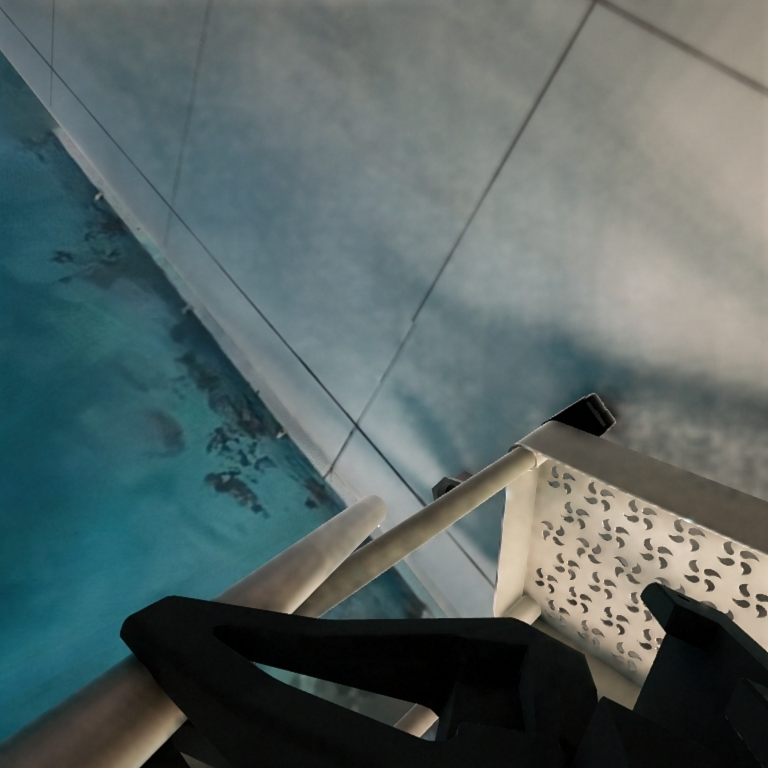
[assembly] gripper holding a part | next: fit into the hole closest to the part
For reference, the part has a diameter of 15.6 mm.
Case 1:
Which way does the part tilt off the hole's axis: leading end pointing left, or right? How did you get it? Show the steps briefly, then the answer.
Leading end at (372, 510)
50 mm back along its center line: (346, 531)
If it were straight, that would be at (334, 514)
The difference has a component of 11.0 px right
At about 2.2 px/mm, that's 11.0 / 2.2 = 5.0 mm
Its rear end leans asin(5.0 / 50) = 6° that way, so its leading end points left
Final answer: left
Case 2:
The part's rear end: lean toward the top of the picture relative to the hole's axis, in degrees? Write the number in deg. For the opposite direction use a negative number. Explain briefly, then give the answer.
Leading end at (372, 510)
50 mm back along its center line: (346, 531)
If it were straight, that would be at (334, 514)
The difference has a component of 16.9 px toward the bottom of the picture
At about 2.43 px/mm, that's 16.9 / 2.43 = 7.0 mm
Its rear end leans asin(7.0 / 50) = 8° that way, so its leading end points toward the top of the picture
Final answer: -8
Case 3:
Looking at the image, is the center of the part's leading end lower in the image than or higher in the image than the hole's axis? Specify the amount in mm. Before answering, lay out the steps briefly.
Leading end at (372, 510), hole at (447, 494)
Gap along the axis ≈ 161.4 mm
Pushed straight in, it lands at (436, 502)
Its miss has a component of 8.3 px toward the bottom of the picture
Scale that way ≈ 1.29 px/mm
Offset = 8.3 / 1.29 = 6.4 mm
Final answer: lower, 6.4 mm
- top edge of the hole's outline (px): (447, 483)
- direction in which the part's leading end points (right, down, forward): [0.20, 0.05, 0.98]
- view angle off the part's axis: 16°
